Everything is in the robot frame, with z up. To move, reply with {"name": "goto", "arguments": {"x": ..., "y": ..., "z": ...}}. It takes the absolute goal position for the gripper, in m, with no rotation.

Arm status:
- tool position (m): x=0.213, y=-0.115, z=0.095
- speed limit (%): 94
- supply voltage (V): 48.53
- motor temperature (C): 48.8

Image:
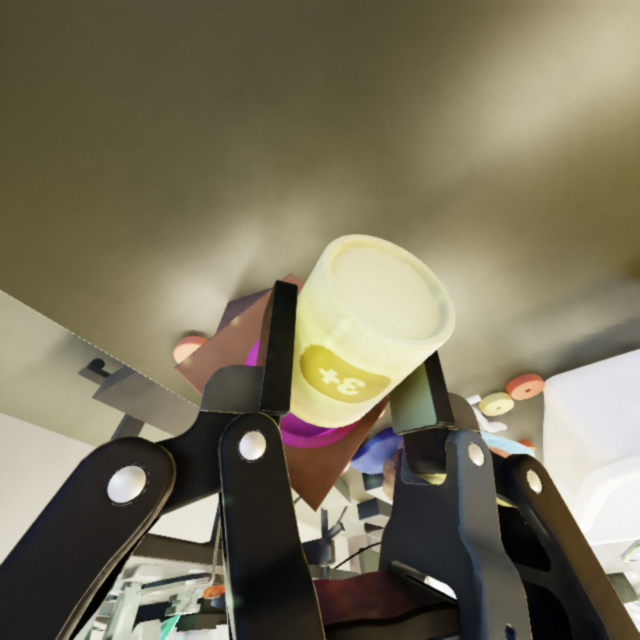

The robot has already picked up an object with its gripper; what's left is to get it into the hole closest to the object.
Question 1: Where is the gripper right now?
x=0.213, y=-0.115, z=0.095
